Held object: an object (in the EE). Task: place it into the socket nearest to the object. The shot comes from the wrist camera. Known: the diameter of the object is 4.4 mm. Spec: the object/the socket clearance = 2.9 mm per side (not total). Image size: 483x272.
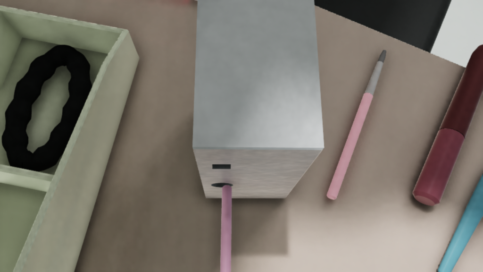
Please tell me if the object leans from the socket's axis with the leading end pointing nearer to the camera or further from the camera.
Further
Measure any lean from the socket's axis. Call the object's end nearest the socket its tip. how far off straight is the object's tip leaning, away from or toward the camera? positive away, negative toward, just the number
+10°
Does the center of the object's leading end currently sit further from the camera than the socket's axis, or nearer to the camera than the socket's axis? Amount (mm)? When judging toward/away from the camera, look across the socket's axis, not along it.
Unclear from this view: probably between 7 mm nearer and 3 mm further. A closer look or another angle would help.
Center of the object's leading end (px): [227, 186]
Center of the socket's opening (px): [222, 185]
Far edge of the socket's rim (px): [222, 187]
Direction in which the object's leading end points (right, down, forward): [0.00, -0.88, 0.48]
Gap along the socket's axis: 1 mm
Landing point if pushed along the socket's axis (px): [227, 183]
